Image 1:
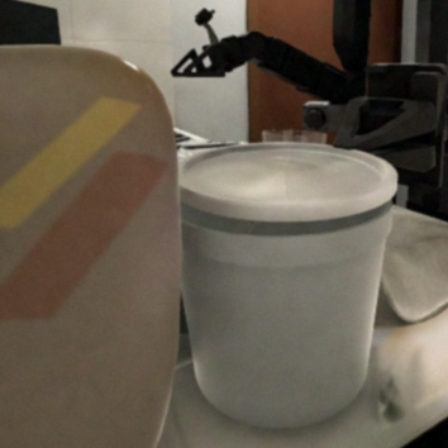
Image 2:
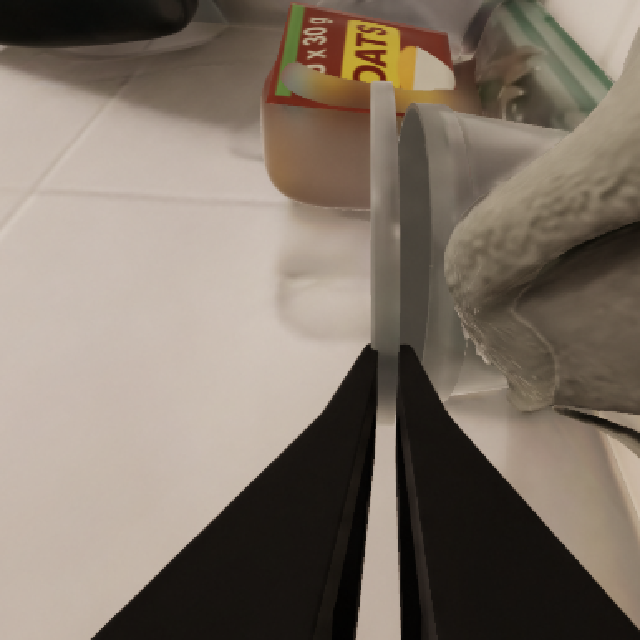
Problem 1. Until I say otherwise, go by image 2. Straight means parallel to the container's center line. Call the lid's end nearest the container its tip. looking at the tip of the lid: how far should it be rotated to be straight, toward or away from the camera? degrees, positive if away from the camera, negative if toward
+3°
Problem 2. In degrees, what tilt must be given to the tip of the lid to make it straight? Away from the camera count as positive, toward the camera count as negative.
+3°
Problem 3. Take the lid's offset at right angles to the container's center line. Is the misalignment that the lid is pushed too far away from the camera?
No
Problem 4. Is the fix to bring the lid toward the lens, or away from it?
Away from the lens, 10.6 mm.
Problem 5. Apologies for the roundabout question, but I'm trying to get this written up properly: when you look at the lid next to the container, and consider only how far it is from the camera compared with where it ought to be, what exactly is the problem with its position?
It's too close to the camera
